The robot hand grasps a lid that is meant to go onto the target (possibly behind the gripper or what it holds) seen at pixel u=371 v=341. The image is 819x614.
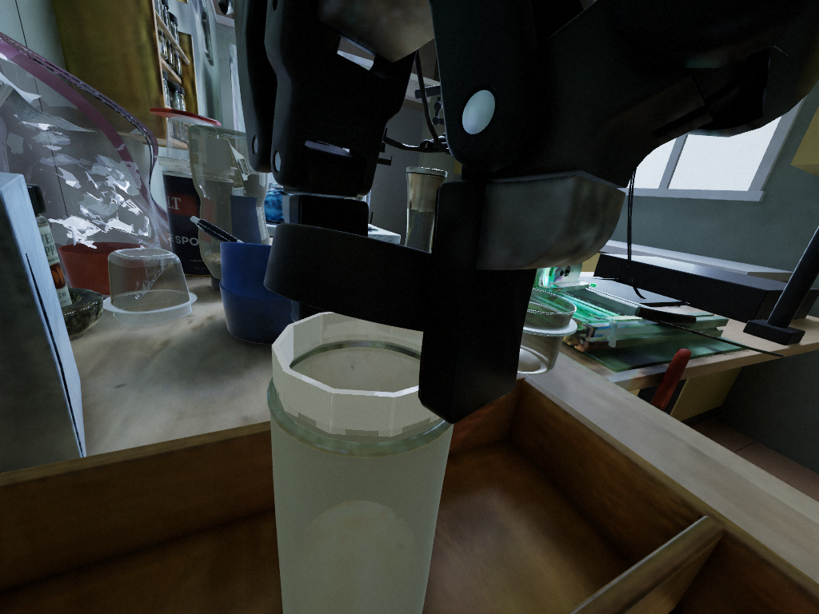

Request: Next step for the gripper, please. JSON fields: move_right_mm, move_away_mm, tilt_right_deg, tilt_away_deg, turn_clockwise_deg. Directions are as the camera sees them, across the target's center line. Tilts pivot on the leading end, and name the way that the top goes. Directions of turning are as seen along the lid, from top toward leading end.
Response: {"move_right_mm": -0.9, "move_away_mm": -0.3, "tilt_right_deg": -8, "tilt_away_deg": -13, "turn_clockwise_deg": 0}
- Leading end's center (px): (378, 307)
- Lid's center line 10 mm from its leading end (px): (387, 266)
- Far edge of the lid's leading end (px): (376, 296)
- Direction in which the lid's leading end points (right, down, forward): [-0.23, 0.97, 0.10]
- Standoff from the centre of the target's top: 9 mm
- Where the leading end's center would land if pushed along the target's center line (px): (375, 341)
